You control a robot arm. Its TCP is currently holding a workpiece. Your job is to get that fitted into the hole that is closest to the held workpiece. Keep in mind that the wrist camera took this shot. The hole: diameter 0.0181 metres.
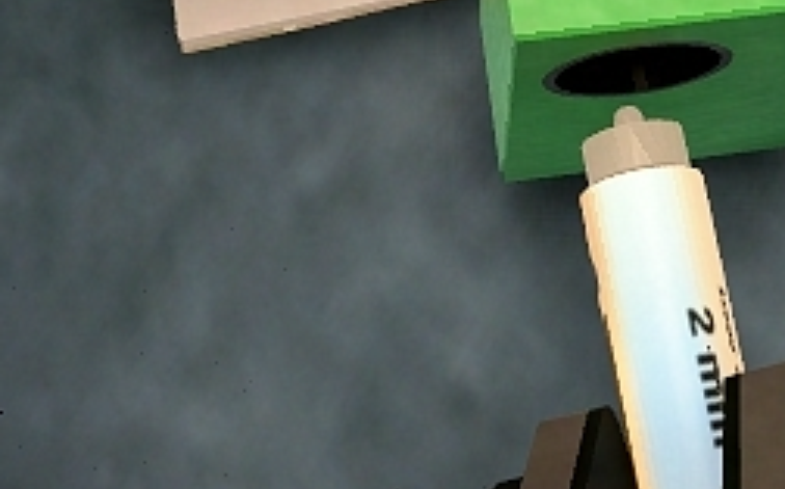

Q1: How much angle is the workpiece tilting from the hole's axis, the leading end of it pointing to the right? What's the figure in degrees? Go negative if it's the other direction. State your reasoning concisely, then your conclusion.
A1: Leading end at (625, 106)
30 mm back along its center line: (680, 380)
If it were straight, that would be at (667, 384)
The difference has a component of 13.7 px to the right
At about 9.75 px/mm, that's 13.7 / 9.75 = 1.4 mm
Its rear end leans asin(1.4 / 30) = 3° that way, so its leading end points to the left
So: -3
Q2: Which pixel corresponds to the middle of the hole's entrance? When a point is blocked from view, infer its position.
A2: (638, 70)
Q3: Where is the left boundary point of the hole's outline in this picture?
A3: (554, 83)
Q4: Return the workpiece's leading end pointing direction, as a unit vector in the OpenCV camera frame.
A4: [-0.21, -0.93, 0.29]
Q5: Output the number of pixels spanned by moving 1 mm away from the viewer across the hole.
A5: 2.4
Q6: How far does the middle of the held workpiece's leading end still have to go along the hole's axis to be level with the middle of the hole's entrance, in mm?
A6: 3.7 mm
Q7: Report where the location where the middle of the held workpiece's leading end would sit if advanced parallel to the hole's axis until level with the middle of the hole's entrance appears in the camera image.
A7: (620, 73)
